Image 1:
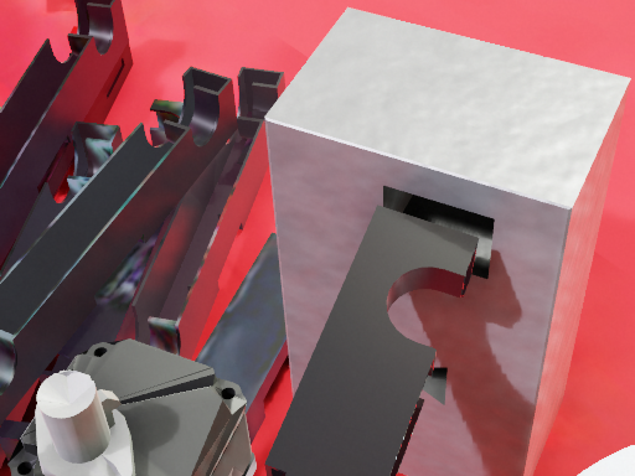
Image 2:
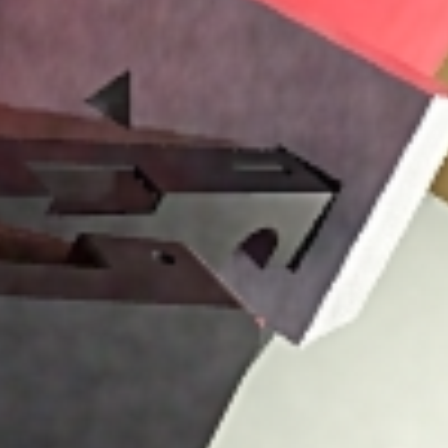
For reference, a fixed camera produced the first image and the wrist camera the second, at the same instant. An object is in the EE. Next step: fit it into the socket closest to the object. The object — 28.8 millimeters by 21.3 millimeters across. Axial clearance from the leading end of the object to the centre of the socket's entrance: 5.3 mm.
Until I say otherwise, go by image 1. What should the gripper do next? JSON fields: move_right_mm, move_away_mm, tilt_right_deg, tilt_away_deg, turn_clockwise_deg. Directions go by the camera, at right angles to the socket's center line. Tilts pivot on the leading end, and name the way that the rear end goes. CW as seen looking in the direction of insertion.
{"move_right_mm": 1.6, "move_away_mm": 1.0, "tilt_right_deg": -6, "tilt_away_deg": -10, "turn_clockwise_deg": -6}
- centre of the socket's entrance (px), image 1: (436, 232)
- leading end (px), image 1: (425, 241)
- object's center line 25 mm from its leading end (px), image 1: (394, 316)
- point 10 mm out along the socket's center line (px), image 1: (422, 257)
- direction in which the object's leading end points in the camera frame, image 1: [0.37, -0.81, 0.46]
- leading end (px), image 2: (285, 208)
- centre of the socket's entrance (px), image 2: (286, 208)
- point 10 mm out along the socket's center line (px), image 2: (274, 210)
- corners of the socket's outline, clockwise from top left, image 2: (277, 143), (343, 183), (295, 273), (231, 232)
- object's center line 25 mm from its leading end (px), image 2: (237, 210)
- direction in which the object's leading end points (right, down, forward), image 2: [0.59, 0.04, 0.80]
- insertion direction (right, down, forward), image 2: [0.43, -0.01, 0.90]
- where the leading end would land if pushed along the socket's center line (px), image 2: (291, 207)
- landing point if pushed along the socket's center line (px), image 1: (432, 228)
